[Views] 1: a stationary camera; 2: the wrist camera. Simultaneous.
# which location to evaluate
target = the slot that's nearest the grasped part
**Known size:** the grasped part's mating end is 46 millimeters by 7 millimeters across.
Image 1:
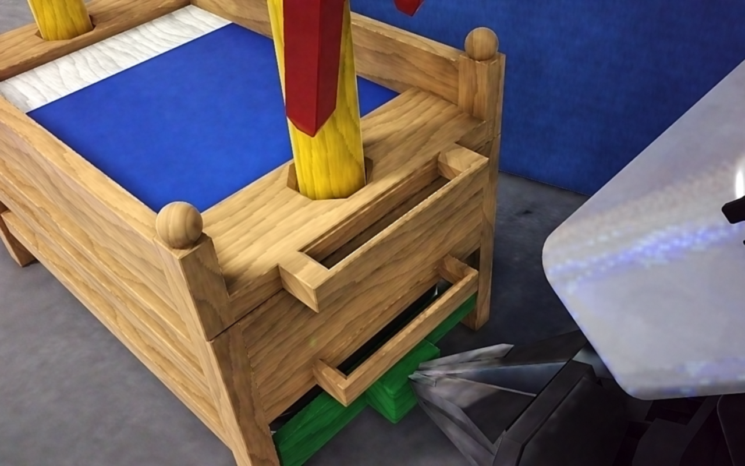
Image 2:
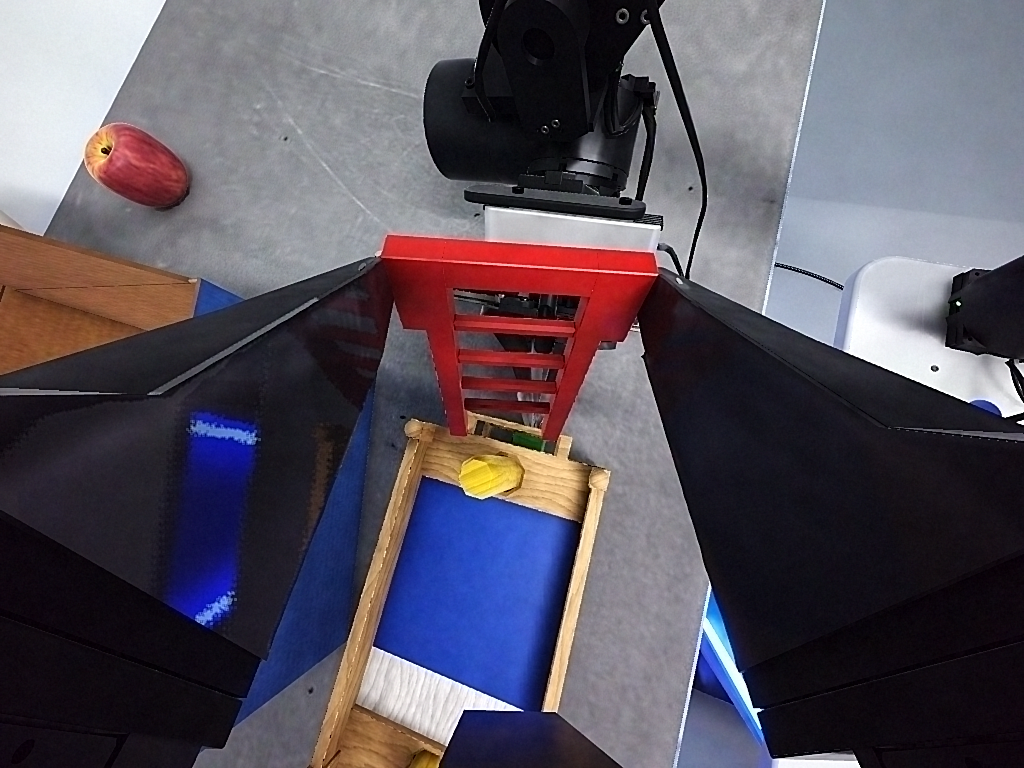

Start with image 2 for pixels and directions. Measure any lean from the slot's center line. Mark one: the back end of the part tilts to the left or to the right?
right
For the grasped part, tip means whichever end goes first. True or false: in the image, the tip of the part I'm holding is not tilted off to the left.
False
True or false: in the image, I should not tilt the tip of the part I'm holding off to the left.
True
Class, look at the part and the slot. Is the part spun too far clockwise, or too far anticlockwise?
anticlockwise
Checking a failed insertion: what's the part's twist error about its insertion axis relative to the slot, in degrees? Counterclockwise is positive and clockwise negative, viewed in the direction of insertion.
14°
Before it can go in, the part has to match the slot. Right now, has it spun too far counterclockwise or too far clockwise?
counterclockwise
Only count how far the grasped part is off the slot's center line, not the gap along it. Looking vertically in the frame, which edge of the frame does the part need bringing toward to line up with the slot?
The top edge
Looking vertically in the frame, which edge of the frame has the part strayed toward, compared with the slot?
The bottom edge
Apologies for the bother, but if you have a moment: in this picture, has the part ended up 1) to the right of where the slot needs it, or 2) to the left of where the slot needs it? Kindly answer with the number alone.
1
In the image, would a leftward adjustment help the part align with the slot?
Yes
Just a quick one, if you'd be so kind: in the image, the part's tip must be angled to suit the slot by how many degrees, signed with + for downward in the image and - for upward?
-18°
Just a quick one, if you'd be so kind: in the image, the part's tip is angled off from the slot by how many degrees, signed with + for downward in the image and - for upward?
+18°
